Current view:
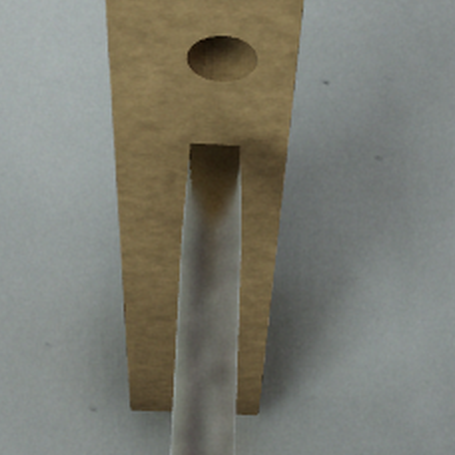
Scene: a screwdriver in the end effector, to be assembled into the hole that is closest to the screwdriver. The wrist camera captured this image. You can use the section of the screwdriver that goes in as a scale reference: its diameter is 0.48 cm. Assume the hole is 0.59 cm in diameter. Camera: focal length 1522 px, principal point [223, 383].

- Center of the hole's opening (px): [222, 59]
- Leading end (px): [215, 146]
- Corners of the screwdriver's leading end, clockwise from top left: [189, 140], [241, 142], [240, 152], [189, 150]
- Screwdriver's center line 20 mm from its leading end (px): [206, 356]
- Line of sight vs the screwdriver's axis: 54°
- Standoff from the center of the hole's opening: 5.4 mm
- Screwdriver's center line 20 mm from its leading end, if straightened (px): [206, 357]
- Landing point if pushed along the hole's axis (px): [217, 94]
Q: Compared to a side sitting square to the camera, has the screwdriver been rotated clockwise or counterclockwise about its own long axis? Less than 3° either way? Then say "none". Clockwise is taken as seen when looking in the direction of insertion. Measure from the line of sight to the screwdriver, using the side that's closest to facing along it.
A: none
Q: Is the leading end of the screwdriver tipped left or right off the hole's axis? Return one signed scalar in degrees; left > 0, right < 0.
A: 0
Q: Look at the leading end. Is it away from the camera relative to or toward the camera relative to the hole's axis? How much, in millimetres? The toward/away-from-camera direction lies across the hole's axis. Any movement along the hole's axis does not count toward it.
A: Away, 4.6 mm
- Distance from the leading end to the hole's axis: 4.6 mm
